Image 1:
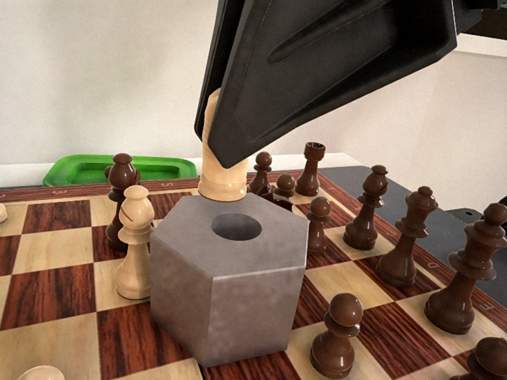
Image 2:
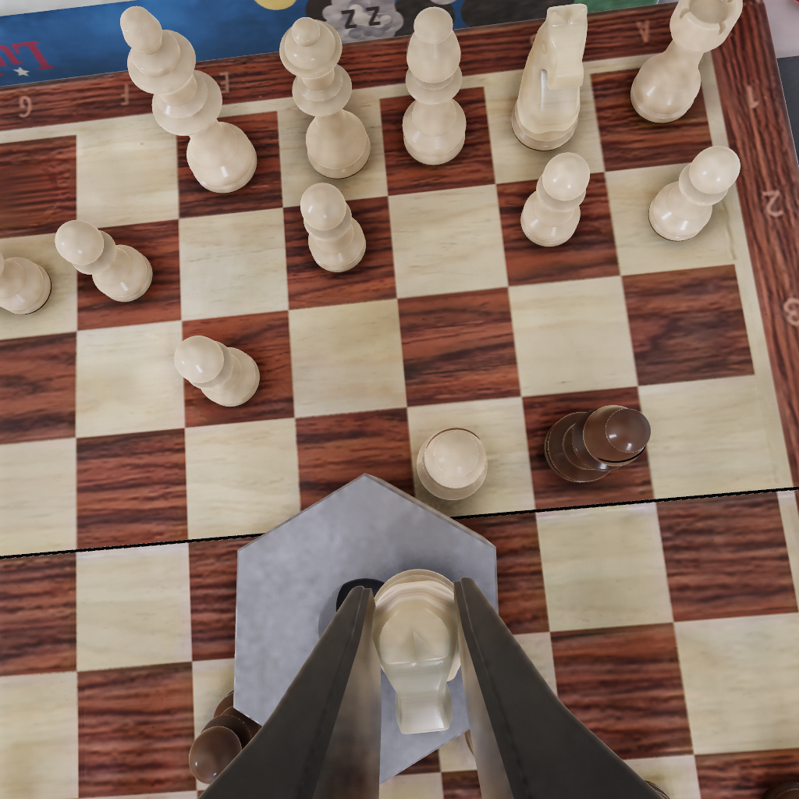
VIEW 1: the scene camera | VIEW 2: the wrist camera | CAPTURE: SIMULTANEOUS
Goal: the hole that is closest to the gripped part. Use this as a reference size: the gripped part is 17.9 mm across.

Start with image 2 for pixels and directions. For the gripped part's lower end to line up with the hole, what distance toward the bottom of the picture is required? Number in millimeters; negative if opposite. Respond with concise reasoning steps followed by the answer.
Leading end at (419, 619), hole at (365, 627)
Gap along the axis ≈ 8.7 mm
Pushed straight in, it lands at (420, 610)
Its miss has a component of 17.5 px toward the top of the picture
Scale that way ≈ 5.35 px/mm
Offset = 17.5 / 5.35 = 3.3 mm
Answer: 3.3

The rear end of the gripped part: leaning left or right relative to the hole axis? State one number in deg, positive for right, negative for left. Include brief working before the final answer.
Leading end at (419, 619)
30 mm back along its center line: (418, 667)
If it were straight, that would be at (412, 662)
The difference has a component of 5.8 px right
At about 7.49 px/mm, that's 5.8 / 7.49 = 0.8 mm
Its rear end leans asin(0.8 / 30) = 2° that way, so its leading end points left
Answer: 2

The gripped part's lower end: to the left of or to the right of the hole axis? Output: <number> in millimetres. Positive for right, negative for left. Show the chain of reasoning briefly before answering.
Leading end at (419, 619), hole at (365, 627)
Gap along the axis ≈ 8.7 mm
Pushed straight in, it lands at (420, 610)
Its miss has a component of 55.0 px right
Scale that way ≈ 5.11 px/mm
Offset = 55.0 / 5.11 = 10.8 mm
Answer: 10.8

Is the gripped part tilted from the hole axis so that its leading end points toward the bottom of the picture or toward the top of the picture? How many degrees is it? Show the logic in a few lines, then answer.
Leading end at (419, 619)
30 mm back along its center line: (418, 667)
If it were straight, that would be at (412, 662)
The difference has a component of 5.3 px toward the bottom of the picture
At about 7.9 px/mm, that's 5.3 / 7.9 = 0.7 mm
Its rear end leans asin(0.7 / 30) = 1° that way, so its leading end points toward the top of the picture
Answer: 1° up
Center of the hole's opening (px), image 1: (236, 226)
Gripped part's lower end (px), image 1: (222, 191)
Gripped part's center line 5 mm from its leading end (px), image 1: (223, 179)
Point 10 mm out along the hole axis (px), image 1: (239, 201)
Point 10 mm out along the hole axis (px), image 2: (358, 638)
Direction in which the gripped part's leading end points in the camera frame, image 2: [0.03, 0.14, 0.99]
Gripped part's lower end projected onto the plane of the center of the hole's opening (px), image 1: (220, 211)

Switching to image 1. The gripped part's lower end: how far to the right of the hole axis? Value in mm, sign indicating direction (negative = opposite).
-6.5

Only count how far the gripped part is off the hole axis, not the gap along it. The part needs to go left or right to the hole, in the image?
Right
